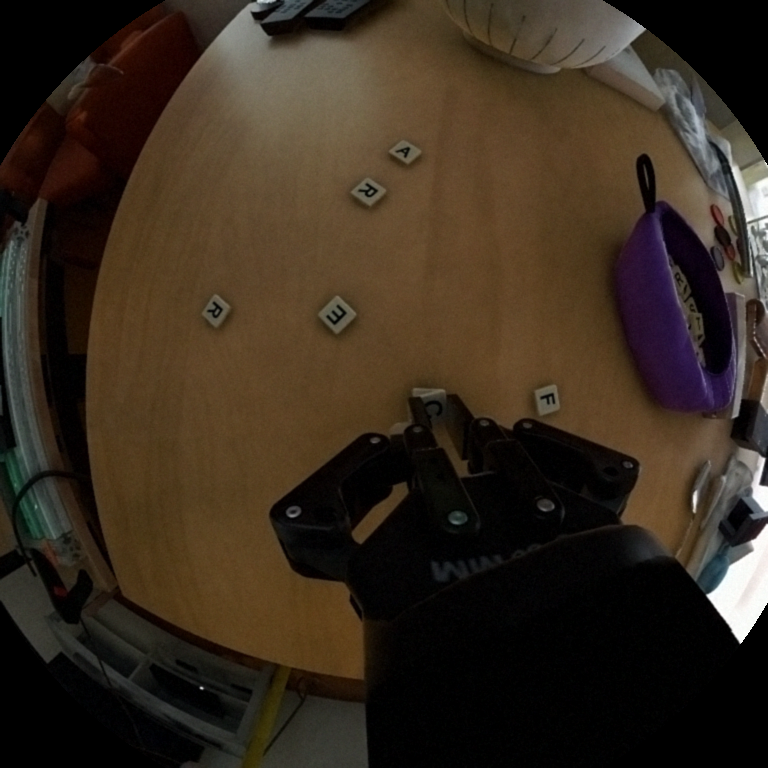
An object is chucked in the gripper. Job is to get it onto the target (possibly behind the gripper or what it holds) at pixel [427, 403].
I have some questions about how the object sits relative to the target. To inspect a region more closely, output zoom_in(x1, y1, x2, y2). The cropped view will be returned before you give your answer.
zoom_in(360, 350, 460, 450)
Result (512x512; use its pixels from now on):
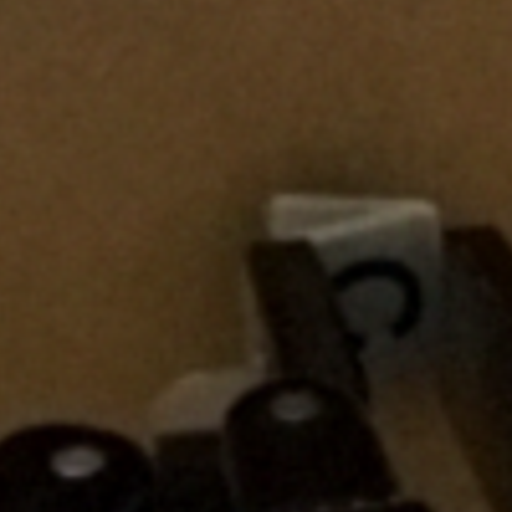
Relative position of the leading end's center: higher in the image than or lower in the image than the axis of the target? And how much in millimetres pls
0 mm
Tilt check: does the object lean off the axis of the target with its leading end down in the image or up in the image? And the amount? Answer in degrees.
Can't tell exactly from this view: somewhere between 26 degrees up and 10 degrees down. A closer look or another angle would help.
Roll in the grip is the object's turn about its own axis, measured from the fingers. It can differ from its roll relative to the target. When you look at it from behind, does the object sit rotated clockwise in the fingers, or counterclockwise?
counterclockwise
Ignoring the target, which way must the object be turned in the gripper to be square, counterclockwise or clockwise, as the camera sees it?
It must be turned clockwise in the gripper.
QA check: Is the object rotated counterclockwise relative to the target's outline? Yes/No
Yes
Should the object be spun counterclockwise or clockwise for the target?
Clockwise
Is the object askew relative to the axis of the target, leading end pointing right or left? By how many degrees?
Can't tell exactly from this view: somewhere between 35 degrees left and 1 degree right. I'd look again from closer, or from another side.
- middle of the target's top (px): [343, 276]
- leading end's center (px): [364, 294]
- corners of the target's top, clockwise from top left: [270, 196], [422, 202], [413, 353], [263, 349]
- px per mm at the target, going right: 8.1
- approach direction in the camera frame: [0.02, -0.06, 1.00]
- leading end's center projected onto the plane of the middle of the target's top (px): [345, 275]
